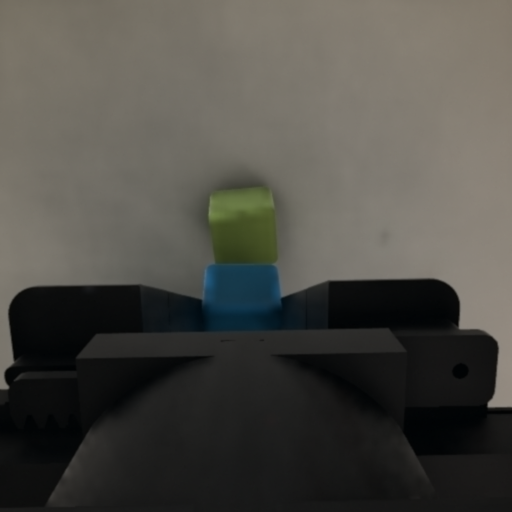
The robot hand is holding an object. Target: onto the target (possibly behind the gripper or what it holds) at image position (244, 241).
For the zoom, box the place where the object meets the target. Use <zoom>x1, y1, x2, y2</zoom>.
<zoom>150, 180, 350, 380</zoom>
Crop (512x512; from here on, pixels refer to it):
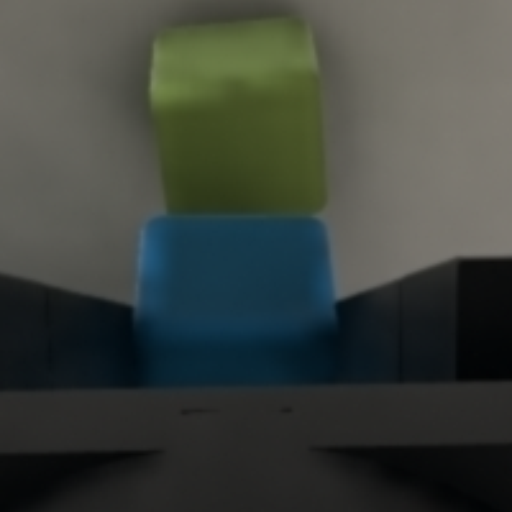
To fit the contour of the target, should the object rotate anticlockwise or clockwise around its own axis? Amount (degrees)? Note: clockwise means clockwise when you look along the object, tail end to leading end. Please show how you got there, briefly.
Across its leading end, its midline runs from [146, 279] to [321, 279]
Matched to the target, that would run from [147, 286] to [321, 272]
So it's rolled about 6° clockwise
=> anticlockwise, 6°
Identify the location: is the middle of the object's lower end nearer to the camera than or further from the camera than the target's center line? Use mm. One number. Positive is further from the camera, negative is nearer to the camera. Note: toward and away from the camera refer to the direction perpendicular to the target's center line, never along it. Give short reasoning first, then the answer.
Leading end at [234, 279], target at [241, 156]
Gap along the axis ≈ 20.7 mm
Pushed straight on, it lands at [231, 209]
Its miss has a component of 52.5 px further from the camera
Scale that way ≈ 5.48 px/mm
Offset = 52.5 / 5.48 = 9.6 mm
=> 9.6
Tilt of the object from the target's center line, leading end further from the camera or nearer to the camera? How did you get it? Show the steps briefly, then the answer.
If it were straight, the object would be seen about 33° from end-on
It's seen about 38° from end-on
Its tail end leans 38 - 33 = 5° further from the camera, so its leading end points nearer to the camera
=> nearer
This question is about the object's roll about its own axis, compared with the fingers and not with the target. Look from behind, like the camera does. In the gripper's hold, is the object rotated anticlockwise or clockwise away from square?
It's rotated clockwise by 2 degrees.
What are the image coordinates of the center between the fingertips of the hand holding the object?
[251, 337]
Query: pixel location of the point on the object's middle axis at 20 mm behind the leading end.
[235, 371]
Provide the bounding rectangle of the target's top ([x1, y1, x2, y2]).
[151, 77, 326, 231]
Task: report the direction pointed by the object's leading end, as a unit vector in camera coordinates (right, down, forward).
[-0.03, -0.56, 0.83]
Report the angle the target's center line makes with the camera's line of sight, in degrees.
27°
